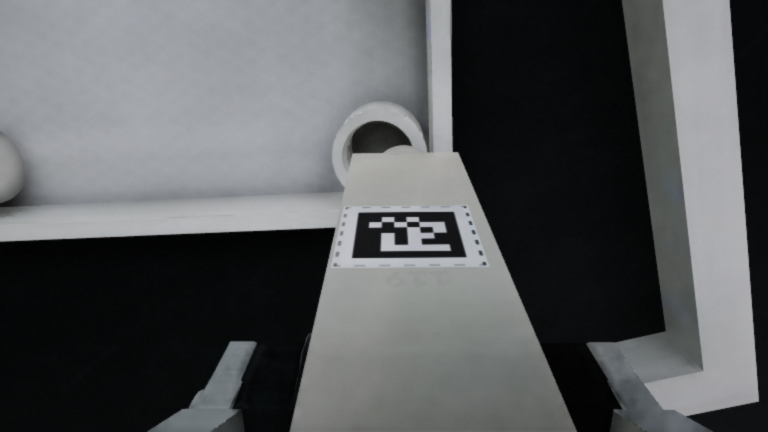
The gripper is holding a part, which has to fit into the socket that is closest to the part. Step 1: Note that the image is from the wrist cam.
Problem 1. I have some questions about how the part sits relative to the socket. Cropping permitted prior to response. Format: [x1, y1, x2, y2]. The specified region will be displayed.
[290, 80, 540, 330]
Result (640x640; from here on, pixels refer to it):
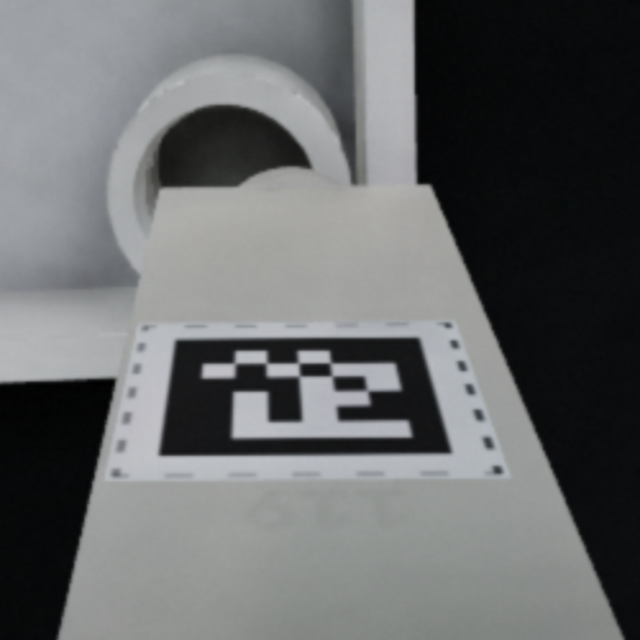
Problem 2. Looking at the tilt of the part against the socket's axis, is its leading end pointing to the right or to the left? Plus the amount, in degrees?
left, 1 degree
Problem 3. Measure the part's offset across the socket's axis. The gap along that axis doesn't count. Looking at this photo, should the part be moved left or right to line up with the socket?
It should be moved left.
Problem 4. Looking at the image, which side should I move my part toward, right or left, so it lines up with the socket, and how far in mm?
Left, 8.6 mm
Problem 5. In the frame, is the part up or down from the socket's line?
It's down from the line in the frame.
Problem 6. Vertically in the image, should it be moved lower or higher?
Higher
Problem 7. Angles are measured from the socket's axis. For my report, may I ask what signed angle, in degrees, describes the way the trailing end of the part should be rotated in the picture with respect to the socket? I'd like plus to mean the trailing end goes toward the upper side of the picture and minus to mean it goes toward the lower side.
+6°
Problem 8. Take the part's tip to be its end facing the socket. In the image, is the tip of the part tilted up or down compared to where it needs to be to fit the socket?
up
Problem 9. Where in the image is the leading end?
(289, 238)
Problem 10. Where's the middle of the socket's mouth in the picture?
(225, 196)
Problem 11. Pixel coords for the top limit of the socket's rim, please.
(225, 104)
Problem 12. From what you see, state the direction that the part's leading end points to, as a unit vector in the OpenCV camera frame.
[0.01, -0.40, 0.91]
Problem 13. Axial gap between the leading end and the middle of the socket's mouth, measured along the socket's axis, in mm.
Can't tell exactly when looking along the axis: probably 0 to 15 mm. A side view would settle it.
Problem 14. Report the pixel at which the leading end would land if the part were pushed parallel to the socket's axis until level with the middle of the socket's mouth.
(289, 234)
